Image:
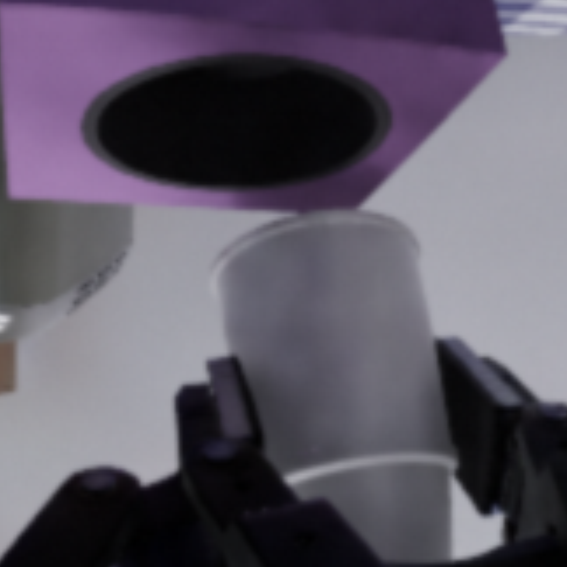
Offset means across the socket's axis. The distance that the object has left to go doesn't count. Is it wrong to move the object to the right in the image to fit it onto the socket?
Yes
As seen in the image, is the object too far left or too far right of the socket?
Too far right
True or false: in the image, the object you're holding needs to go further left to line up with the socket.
True
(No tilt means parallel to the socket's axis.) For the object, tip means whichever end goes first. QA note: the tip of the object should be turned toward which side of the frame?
Right
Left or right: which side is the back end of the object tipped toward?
Right
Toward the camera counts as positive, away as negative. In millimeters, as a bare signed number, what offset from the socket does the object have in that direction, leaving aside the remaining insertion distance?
-33
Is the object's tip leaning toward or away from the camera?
It's leaning away from the camera.
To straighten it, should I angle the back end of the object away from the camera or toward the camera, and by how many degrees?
Away from the camera, 12 degrees
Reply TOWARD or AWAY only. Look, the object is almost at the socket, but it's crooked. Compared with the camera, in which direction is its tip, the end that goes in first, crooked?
AWAY
